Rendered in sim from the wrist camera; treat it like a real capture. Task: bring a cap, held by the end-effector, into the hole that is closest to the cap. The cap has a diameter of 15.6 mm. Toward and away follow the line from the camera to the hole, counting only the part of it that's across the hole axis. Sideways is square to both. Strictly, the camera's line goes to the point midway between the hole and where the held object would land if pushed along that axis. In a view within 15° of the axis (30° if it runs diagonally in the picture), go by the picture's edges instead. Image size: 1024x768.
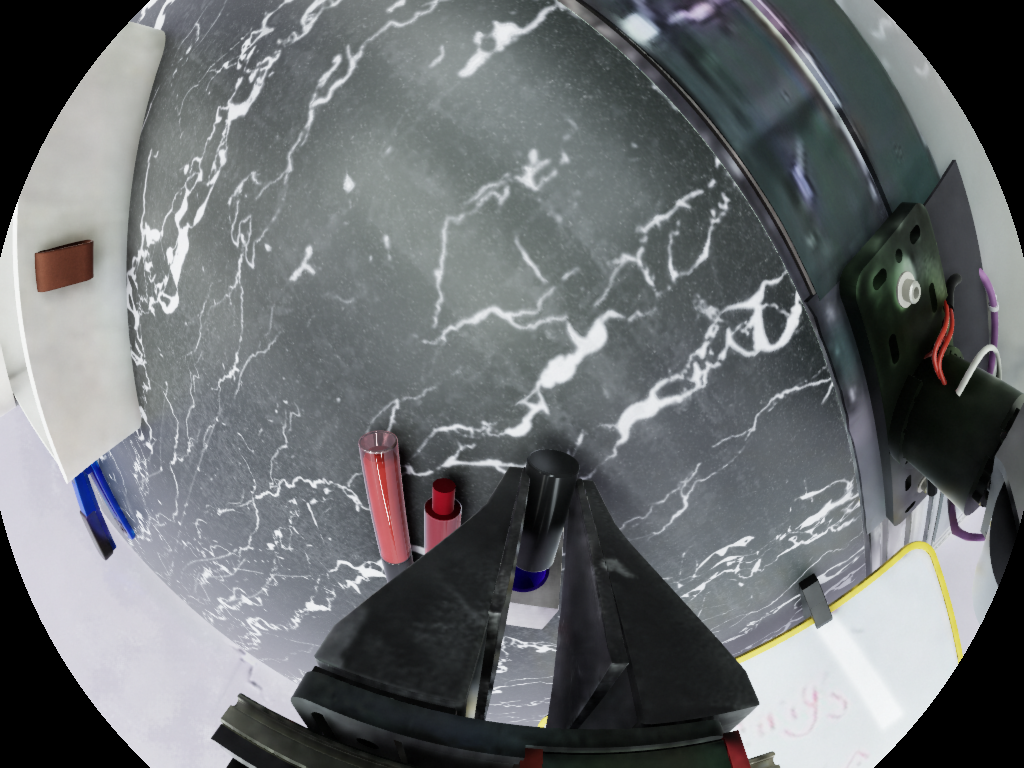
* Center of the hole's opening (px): (522, 566)
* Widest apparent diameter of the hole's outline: 49 px
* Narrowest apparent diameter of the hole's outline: 43 px
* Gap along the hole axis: 10 mm
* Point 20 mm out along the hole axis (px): (531, 542)
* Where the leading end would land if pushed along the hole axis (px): (526, 567)
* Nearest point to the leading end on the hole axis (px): (526, 555)
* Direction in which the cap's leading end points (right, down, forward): [-0.14, 0.94, 0.31]
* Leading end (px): (531, 556)
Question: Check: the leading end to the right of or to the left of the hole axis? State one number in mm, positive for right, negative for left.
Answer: +2
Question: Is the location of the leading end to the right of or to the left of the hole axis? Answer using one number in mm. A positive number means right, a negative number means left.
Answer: +2
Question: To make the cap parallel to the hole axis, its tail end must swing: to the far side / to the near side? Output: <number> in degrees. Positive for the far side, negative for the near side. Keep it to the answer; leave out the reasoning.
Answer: -18
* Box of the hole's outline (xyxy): [497, 545, 546, 589]
